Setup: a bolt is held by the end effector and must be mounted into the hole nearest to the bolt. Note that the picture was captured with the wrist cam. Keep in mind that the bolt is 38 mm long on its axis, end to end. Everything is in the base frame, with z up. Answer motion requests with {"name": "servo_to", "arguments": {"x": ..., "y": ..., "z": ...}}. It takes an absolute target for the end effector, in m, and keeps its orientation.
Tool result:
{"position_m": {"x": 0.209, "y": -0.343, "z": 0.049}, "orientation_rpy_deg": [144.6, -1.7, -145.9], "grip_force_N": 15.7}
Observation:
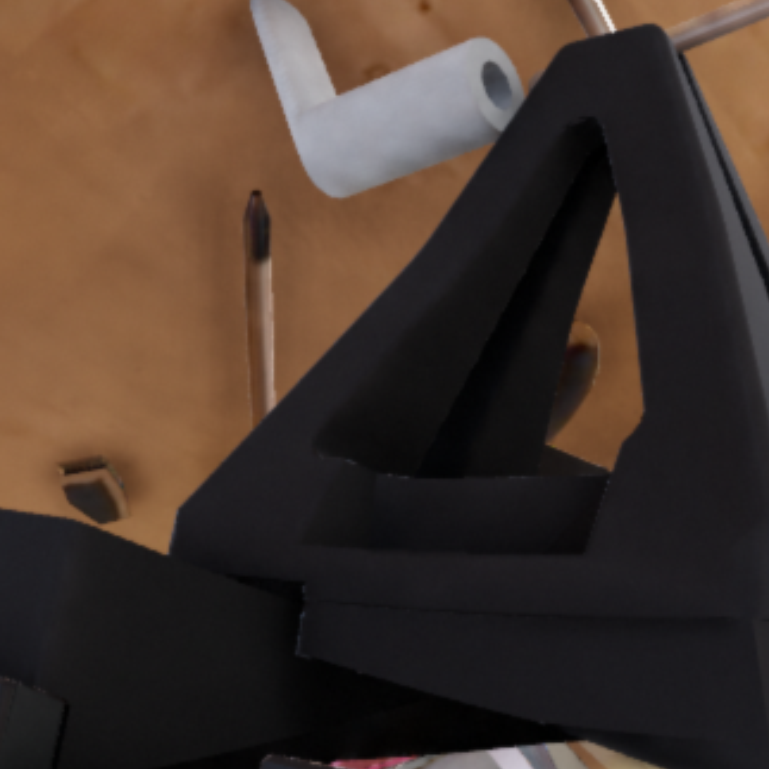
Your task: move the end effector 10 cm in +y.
{"name": "servo_to", "arguments": {"x": 0.209, "y": -0.243, "z": 0.049}}
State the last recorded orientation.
[144.6, -1.7, -145.9]
